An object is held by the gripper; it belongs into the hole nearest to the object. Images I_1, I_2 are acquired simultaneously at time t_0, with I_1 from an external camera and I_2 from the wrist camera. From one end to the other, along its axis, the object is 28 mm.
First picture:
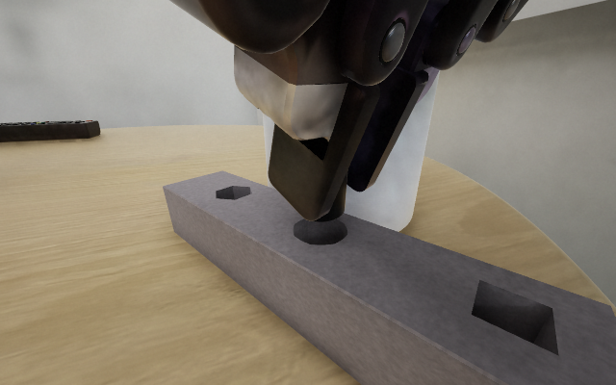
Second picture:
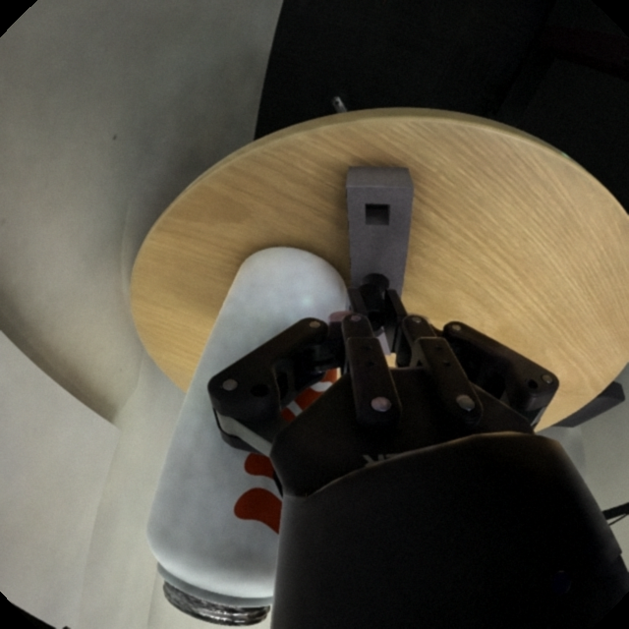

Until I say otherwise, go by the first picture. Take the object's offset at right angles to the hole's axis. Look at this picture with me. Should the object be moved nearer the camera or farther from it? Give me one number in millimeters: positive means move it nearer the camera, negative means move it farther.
+4.6 mm
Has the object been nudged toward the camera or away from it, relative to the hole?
Away from it
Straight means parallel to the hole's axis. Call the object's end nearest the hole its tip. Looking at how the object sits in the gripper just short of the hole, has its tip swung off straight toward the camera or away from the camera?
Its tip has swung 6° away from the camera.
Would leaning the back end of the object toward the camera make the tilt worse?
Yes
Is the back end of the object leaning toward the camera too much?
Yes
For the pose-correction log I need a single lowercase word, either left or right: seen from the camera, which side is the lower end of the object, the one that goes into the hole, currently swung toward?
right
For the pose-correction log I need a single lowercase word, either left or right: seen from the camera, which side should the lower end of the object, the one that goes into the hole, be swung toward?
left
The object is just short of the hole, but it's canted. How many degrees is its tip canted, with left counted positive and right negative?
-4°
